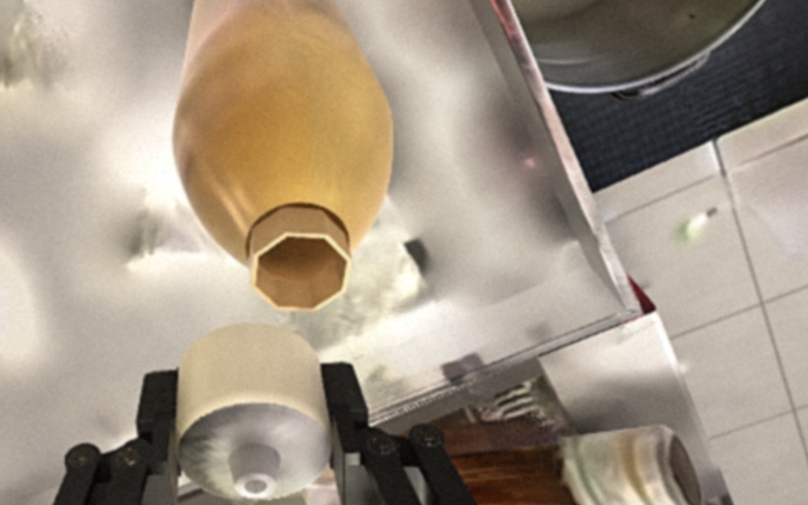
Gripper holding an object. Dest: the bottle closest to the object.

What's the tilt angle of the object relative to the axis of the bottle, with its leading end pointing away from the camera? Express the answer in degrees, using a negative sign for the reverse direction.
-1
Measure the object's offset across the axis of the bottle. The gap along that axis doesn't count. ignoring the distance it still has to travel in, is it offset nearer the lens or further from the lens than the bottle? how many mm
further from the lens, 3.8 mm
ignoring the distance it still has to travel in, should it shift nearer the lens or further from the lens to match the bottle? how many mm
nearer the lens, 3.8 mm
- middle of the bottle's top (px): (300, 273)
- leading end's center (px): (249, 371)
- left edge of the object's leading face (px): (178, 378)
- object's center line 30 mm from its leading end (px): (255, 481)
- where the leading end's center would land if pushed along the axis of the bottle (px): (244, 288)
